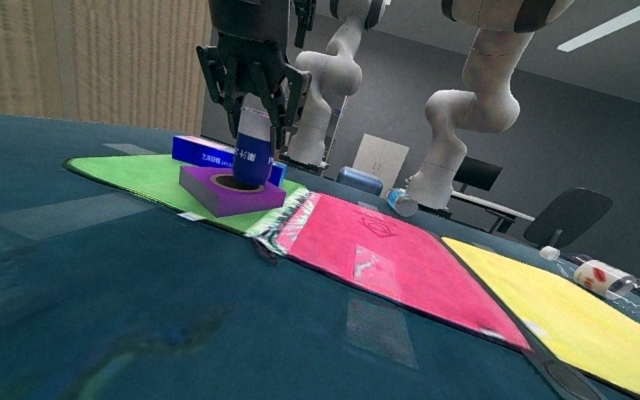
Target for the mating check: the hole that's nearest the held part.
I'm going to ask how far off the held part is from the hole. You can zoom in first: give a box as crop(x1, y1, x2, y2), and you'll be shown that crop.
crop(190, 80, 320, 210)
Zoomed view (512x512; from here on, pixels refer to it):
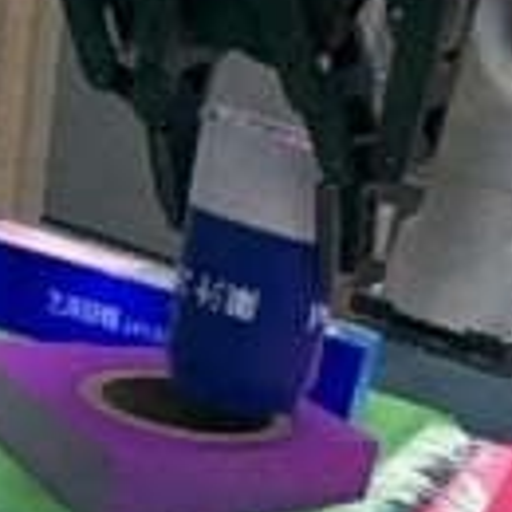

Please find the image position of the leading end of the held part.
x=236, y=392

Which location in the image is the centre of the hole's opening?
x=191, y=403

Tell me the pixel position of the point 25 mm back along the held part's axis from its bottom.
x=248, y=331

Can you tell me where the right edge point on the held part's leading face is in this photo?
x=299, y=405

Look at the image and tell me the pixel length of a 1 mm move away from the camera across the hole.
0.8

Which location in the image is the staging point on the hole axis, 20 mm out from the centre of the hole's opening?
x=200, y=351

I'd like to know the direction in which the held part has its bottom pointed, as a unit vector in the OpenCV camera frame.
[-0.29, 0.91, 0.29]

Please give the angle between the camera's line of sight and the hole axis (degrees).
72

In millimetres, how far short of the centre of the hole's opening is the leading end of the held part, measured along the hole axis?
2.3 mm

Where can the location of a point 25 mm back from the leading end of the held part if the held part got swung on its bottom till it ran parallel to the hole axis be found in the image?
x=248, y=331

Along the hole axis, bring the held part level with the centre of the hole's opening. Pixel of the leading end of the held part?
x=235, y=397
